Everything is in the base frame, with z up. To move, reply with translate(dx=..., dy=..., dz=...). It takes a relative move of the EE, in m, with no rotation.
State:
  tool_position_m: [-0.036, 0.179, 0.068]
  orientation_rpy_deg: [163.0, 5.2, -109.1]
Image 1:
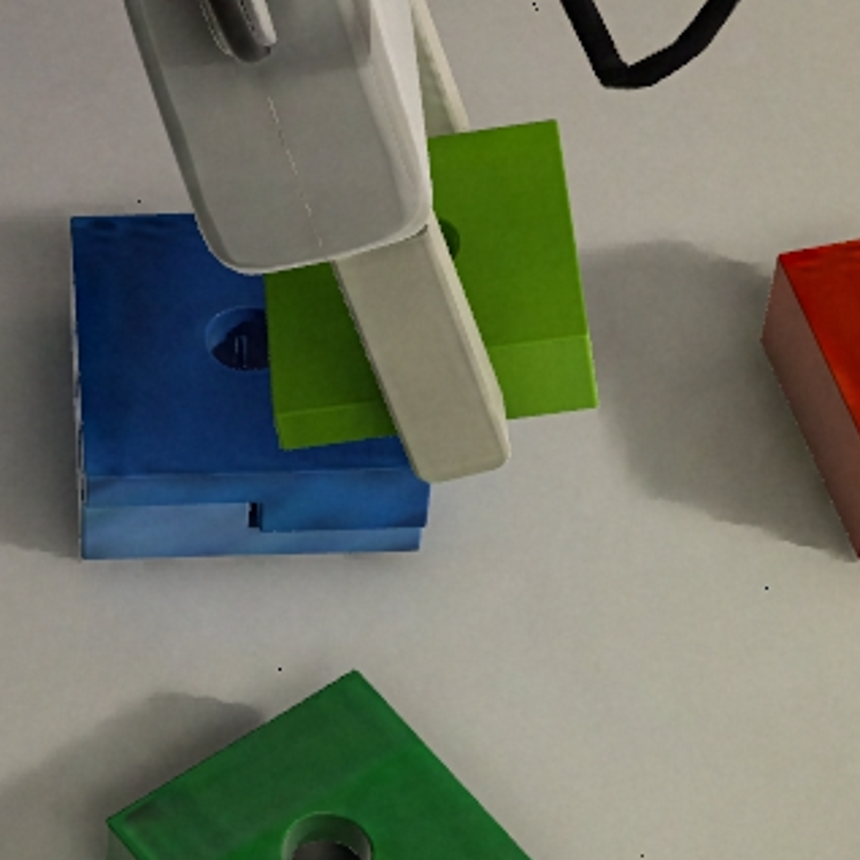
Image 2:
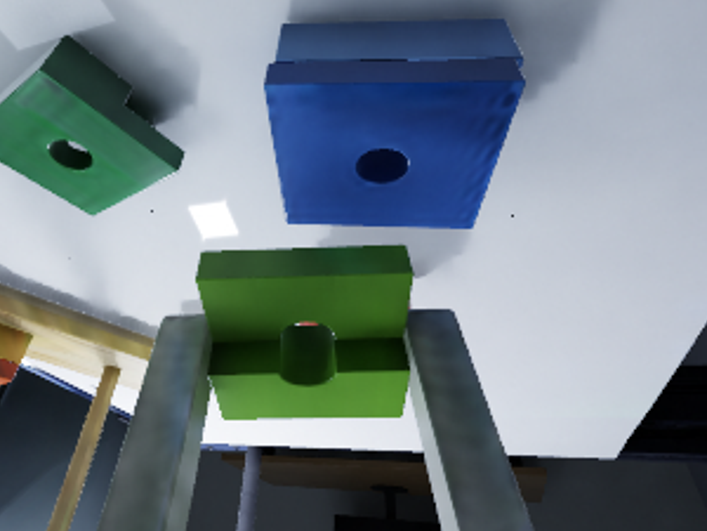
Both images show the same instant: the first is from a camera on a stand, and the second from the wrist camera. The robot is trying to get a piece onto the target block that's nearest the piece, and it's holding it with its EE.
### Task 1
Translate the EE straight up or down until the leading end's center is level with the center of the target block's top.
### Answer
translate(dx=0.000, dy=0.000, dz=-0.034)
